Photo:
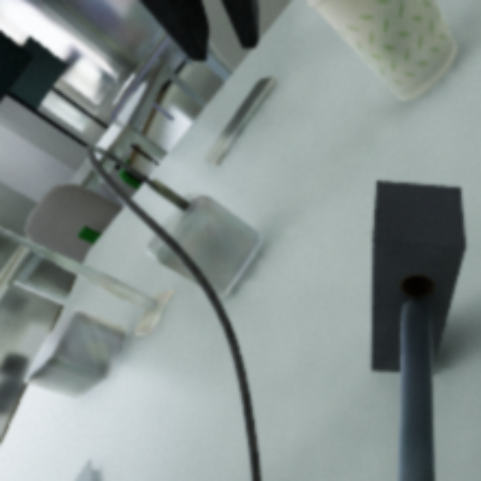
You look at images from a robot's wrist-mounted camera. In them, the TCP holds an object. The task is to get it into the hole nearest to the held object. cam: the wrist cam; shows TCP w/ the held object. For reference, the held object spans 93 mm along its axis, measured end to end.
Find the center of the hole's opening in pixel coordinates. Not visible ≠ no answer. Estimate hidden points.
(417, 286)

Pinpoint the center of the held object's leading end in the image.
(416, 306)

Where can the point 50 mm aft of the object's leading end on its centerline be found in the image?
(416, 446)

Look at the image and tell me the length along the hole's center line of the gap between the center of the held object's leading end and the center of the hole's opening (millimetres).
1.7 mm

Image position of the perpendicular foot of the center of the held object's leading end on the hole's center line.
(417, 290)

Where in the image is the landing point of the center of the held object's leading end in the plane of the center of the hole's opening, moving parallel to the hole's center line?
(416, 302)

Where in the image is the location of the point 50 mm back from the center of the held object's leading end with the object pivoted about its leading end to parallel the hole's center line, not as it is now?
(417, 449)

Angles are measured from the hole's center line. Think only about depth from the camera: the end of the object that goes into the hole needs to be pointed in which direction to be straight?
Toward the camera

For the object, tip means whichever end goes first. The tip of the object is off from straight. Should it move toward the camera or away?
toward

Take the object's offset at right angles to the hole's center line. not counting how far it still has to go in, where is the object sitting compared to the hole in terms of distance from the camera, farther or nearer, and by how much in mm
farther, 8.5 mm

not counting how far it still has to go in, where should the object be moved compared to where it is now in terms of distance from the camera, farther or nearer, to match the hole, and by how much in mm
nearer, 8.5 mm
